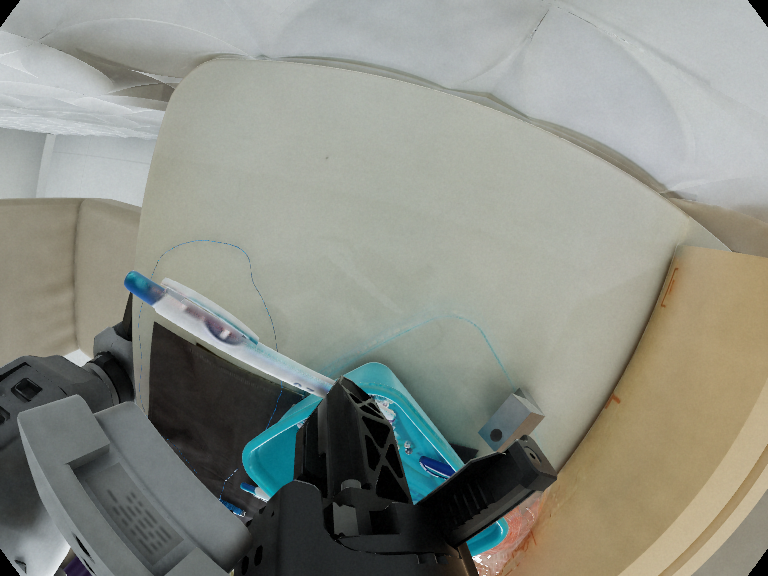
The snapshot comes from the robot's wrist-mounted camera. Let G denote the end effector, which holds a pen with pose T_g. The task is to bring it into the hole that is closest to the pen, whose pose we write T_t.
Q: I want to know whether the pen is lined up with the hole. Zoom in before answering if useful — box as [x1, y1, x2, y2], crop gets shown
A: [370, 320, 550, 500]
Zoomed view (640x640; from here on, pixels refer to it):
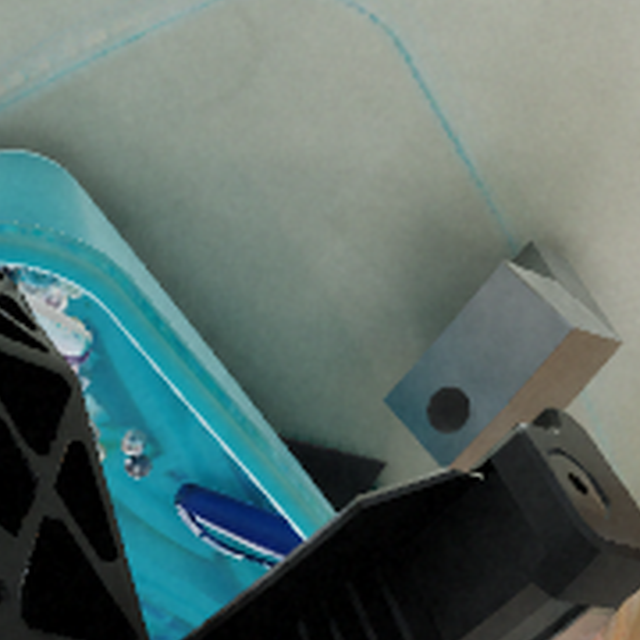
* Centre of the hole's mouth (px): [448, 409]
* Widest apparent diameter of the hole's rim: 48 px
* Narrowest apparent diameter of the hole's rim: 42 px
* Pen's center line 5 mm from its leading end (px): [58, 333]
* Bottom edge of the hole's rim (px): [443, 433]
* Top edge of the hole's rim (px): [452, 386]
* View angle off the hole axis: 26.5°
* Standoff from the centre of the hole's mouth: 99.7 mm
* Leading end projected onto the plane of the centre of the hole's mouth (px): [413, 403]
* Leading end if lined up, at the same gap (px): [127, 356]

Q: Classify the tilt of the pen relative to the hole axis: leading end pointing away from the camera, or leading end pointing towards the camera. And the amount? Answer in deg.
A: Unclear from this view: somewhere between 37.0° towards and 3.0° towards. A closer look or another angle would help.

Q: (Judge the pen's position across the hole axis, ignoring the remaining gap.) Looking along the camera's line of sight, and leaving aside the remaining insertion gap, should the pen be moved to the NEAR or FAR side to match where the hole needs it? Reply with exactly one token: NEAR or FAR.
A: NEAR

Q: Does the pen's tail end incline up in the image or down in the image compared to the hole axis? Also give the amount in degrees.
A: Unclear from this view: somewhere between 28.0° up and 2.0° down. A closer look or another angle would help.
